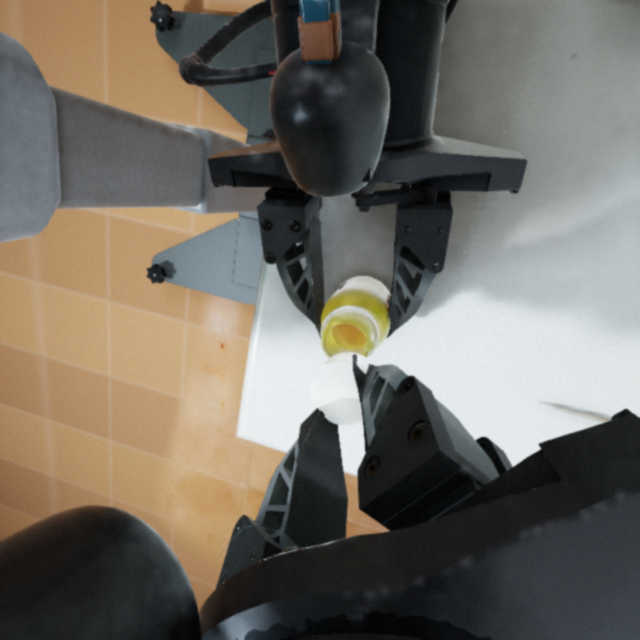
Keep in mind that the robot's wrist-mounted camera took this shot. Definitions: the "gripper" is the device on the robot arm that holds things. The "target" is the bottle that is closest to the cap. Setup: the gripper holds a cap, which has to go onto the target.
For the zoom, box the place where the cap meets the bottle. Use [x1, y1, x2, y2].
[230, 280, 430, 480]
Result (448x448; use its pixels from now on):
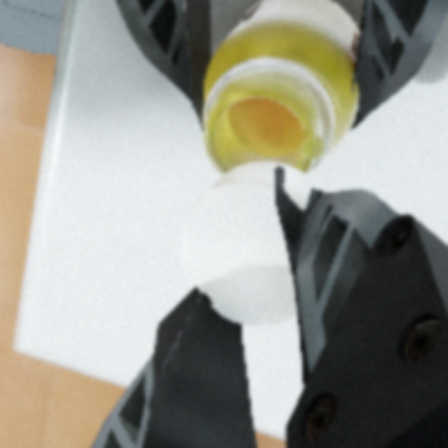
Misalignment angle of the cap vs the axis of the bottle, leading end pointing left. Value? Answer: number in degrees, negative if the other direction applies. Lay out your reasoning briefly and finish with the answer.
Leading end at [269, 230]
10 mm back along its center line: [257, 245]
If it were straight, that would be at [262, 251]
The difference has a component of 6.3 px left
At about 4.82 px/mm, that's 6.3 / 4.82 = 1.3 mm
Its rear end leans asin(1.3 / 10) = 7° that way, so its leading end points right
Answer: -7
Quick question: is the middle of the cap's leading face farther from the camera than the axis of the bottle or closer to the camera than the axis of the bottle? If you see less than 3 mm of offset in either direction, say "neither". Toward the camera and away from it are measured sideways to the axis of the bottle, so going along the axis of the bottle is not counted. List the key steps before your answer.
Leading end at [269, 230], bottle at [262, 144]
Gap along the axis ≈ 10.6 mm
Pushed straight on, it lands at [275, 209]
Its miss has a component of 56.4 px farther from the camera
Scale that way ≈ 3.96 px/mm
Offset = 56.4 / 3.96 = 14.2 mm
Answer: farther
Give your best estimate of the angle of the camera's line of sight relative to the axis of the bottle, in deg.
23 deg
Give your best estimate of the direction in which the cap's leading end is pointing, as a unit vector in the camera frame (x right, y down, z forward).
[0.31, -0.16, 0.94]
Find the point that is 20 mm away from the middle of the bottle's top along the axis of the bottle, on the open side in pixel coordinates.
[247, 178]
